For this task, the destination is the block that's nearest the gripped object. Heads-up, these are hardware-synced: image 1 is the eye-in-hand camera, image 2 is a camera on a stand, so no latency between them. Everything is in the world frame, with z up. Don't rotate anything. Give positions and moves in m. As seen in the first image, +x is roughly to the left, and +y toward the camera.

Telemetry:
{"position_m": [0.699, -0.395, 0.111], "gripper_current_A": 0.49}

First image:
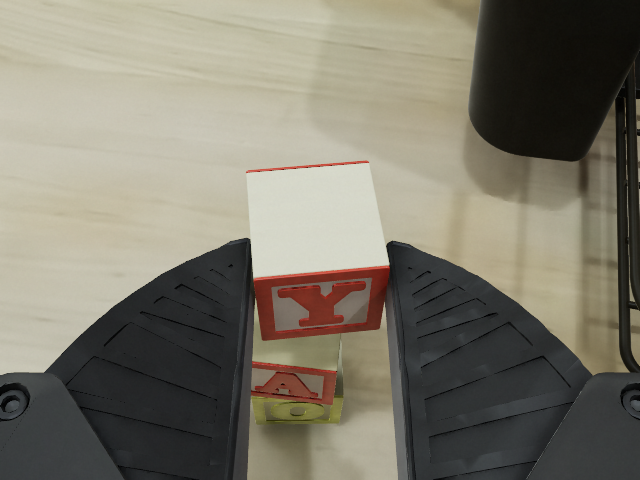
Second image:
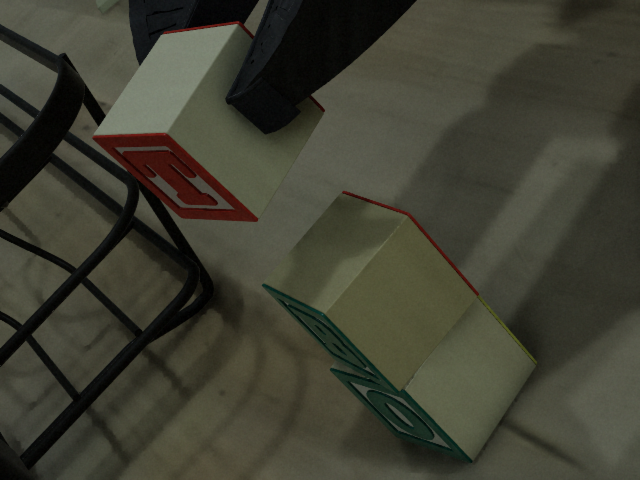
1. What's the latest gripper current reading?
0.49 A

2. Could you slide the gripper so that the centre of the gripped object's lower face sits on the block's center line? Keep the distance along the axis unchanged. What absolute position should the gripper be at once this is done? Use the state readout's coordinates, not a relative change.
[0.705, -0.396, 0.111]

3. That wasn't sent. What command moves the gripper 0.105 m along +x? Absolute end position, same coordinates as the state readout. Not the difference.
[0.804, -0.395, 0.111]
